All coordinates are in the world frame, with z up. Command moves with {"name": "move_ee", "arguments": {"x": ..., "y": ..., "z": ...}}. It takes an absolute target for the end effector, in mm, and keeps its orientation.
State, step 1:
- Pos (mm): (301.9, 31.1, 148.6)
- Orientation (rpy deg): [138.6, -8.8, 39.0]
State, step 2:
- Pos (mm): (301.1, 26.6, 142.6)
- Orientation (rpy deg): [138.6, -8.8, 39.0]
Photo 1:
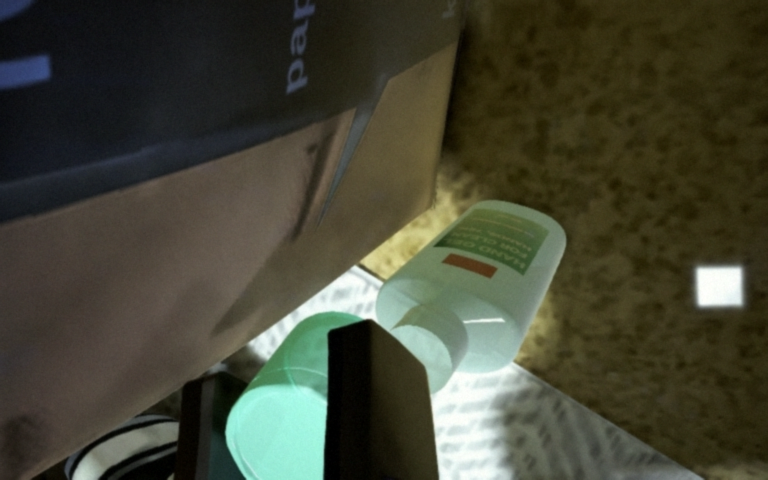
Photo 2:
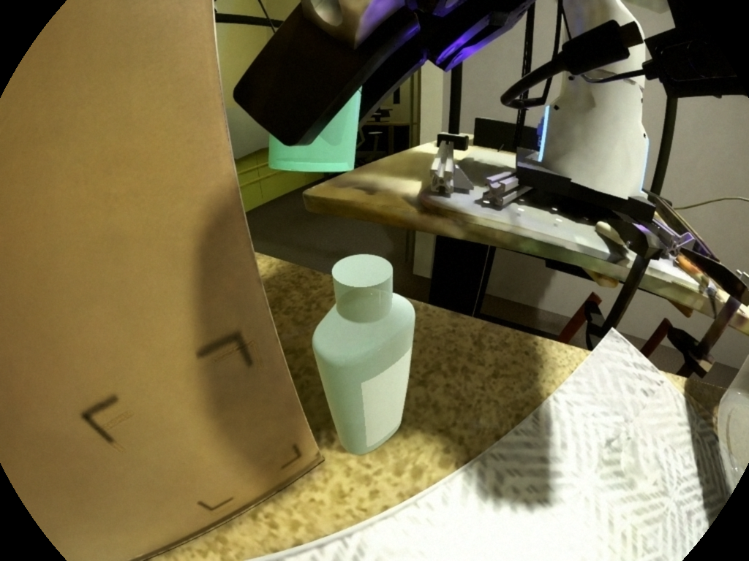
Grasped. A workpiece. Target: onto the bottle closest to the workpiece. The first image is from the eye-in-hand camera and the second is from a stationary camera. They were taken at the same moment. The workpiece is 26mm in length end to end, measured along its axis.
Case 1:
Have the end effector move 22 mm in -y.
{"name": "move_ee", "arguments": {"x": 301.1, "y": 4.6, "z": 142.6}}

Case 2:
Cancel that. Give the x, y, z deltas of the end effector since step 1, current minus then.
(-0.8, -4.5, -6.0)

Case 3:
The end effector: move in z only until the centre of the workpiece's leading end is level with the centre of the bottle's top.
{"name": "move_ee", "arguments": {"x": 301.1, "y": 26.6, "z": 113.6}}
